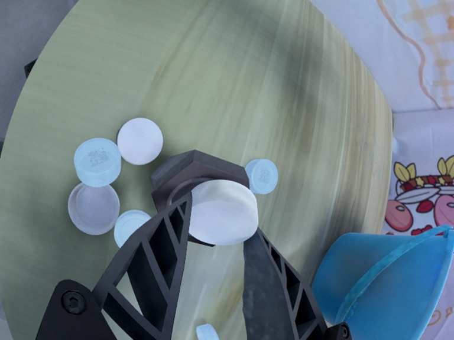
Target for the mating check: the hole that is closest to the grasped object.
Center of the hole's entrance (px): [203, 211]
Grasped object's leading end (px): [221, 205]
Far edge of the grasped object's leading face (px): [222, 226]
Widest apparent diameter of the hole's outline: 69 px
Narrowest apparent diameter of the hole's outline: 55 px
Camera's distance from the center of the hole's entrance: 10.1 cm
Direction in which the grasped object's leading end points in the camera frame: [0.03, -0.61, 0.79]
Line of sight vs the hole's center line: 37 degrees
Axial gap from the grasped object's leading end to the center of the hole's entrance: 5.1 mm
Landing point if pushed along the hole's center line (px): [221, 199]

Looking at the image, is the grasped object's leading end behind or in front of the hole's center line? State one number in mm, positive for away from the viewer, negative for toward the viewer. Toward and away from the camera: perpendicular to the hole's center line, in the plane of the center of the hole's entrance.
-6.4

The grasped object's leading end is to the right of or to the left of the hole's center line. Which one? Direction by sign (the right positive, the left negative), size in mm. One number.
8.8

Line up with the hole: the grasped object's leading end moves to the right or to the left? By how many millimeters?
8.8 mm left

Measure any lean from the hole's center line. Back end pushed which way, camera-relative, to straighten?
Toward the camera.

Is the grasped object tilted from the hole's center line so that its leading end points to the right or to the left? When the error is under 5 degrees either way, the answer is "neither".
Right

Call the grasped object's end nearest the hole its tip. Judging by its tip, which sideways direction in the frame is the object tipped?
Right
